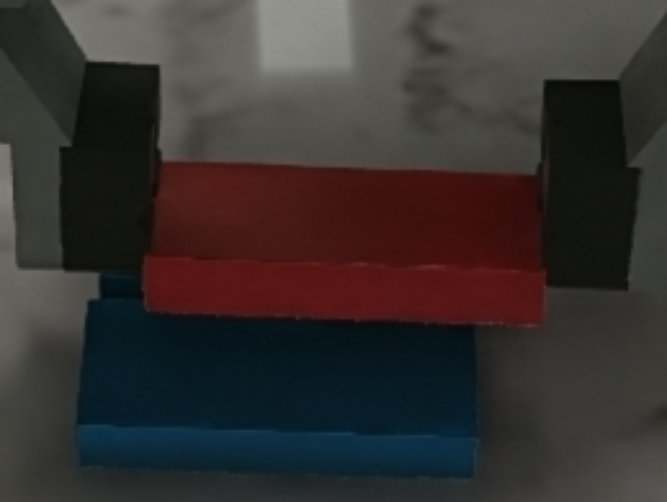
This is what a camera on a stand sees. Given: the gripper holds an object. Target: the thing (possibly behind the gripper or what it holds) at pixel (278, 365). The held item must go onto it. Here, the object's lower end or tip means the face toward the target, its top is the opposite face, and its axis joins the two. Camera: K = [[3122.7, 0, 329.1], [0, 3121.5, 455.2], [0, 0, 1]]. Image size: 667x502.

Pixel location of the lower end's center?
(344, 269)

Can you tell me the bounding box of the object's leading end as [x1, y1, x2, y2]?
[142, 213, 543, 327]

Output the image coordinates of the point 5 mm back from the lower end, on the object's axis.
(346, 231)

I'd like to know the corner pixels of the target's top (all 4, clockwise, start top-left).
(85, 294), (477, 307), (480, 438), (72, 425)

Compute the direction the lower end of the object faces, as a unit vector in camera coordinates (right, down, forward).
[-0.03, 0.79, 0.61]

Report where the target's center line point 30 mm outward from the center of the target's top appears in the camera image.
(283, 156)

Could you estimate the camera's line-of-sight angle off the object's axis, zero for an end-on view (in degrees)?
55.5 degrees

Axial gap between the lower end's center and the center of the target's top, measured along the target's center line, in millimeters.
5 mm

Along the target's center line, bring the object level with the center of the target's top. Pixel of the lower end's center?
(343, 300)

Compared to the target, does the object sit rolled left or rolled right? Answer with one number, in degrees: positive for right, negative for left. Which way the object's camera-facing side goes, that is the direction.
-0.7

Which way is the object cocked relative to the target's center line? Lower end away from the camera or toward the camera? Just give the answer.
toward

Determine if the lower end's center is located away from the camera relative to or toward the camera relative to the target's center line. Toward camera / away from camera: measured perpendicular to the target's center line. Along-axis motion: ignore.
away

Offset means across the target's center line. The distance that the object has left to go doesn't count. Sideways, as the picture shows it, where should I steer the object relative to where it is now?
Further left

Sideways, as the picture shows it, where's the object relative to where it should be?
Too far right
